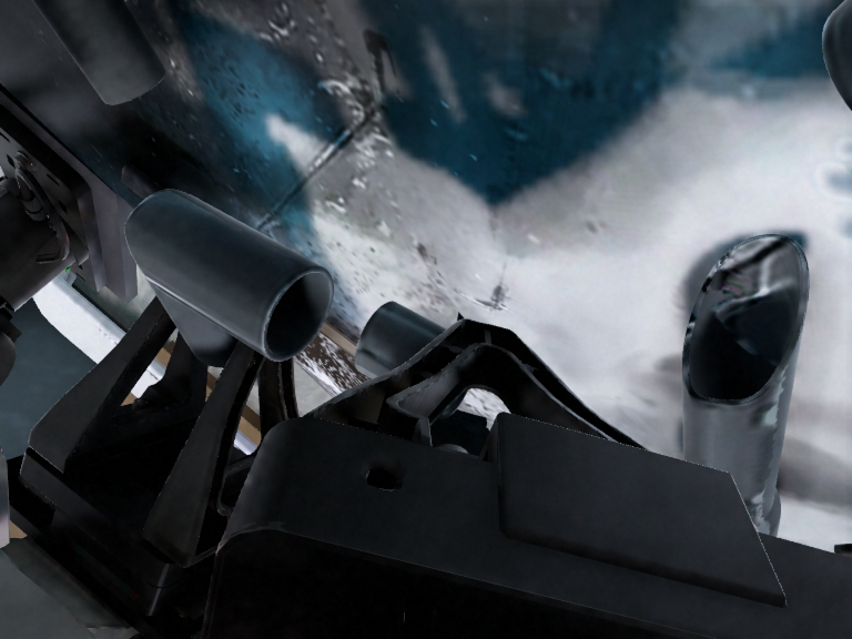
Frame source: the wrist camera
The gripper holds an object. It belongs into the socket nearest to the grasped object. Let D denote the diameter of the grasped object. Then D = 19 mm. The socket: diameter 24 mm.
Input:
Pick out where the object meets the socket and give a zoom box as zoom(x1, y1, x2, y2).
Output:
zoom(220, 230, 430, 440)
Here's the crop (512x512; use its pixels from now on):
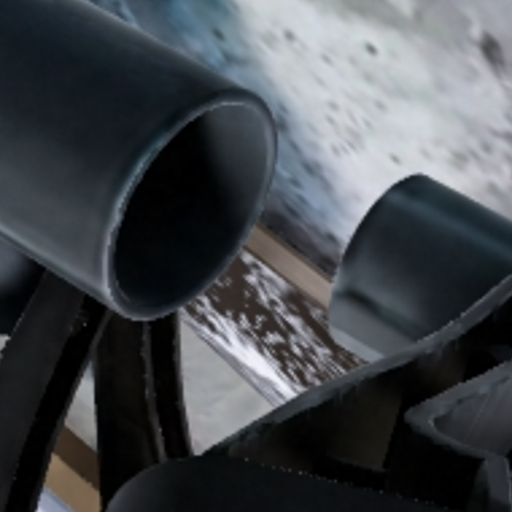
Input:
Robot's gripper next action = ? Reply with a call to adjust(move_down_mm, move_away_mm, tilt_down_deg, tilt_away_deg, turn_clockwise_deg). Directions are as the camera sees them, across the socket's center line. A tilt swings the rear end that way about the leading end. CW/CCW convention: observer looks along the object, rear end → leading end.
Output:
adjust(5.1, 4.9, 1, 0, 0)
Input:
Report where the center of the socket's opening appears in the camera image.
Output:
(196, 207)
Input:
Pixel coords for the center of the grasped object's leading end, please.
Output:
(379, 257)
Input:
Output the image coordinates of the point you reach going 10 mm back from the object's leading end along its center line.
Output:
(461, 302)
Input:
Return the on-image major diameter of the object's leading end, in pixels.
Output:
190 px
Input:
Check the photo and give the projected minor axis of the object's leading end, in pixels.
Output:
76 px
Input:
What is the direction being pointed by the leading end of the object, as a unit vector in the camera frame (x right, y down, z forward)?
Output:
[-0.83, -0.44, 0.35]
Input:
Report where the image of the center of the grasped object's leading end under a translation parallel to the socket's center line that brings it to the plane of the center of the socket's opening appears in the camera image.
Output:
(200, 154)
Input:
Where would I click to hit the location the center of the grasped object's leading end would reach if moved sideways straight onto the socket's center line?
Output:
(370, 310)
